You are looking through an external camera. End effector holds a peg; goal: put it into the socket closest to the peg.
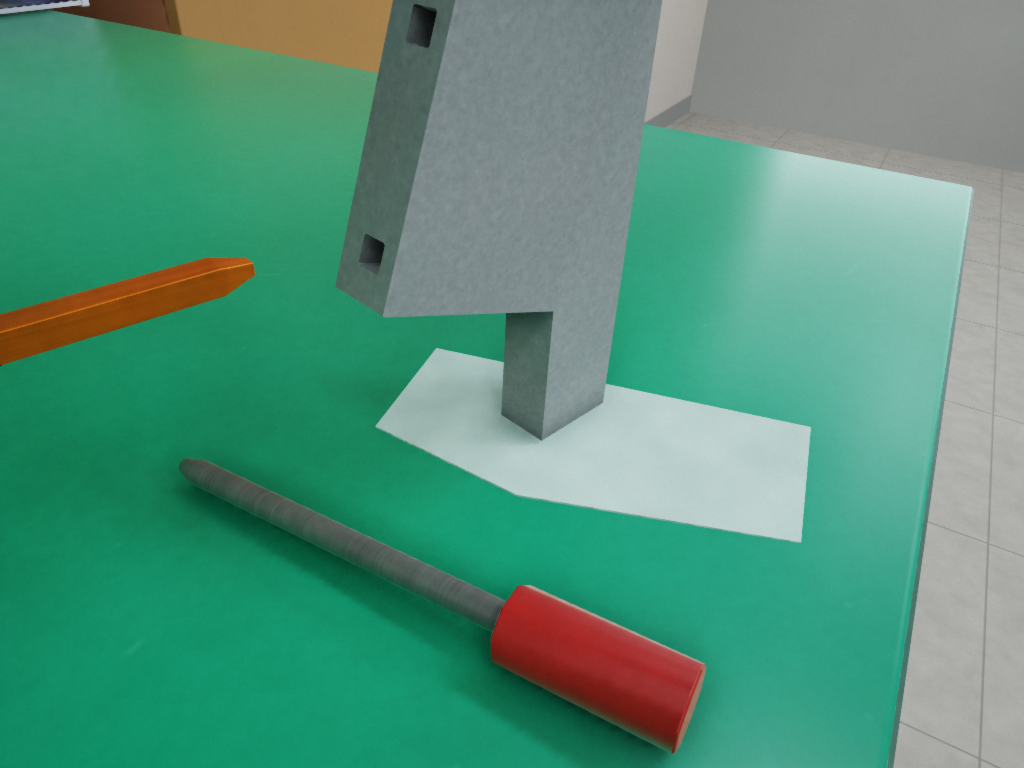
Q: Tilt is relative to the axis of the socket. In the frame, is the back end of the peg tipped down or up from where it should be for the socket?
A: down
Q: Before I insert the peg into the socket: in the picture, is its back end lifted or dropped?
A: Dropped
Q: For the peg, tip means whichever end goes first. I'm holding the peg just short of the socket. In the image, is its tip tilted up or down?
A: Up
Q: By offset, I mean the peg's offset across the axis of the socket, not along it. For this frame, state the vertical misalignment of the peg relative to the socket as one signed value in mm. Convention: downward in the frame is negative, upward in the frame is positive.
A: -2.7 mm
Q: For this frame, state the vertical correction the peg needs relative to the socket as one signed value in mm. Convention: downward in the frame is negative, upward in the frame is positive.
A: +2.7 mm
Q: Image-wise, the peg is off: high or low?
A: Low
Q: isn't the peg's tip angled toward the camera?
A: yes
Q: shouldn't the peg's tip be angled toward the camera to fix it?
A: no
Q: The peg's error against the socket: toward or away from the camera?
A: Away
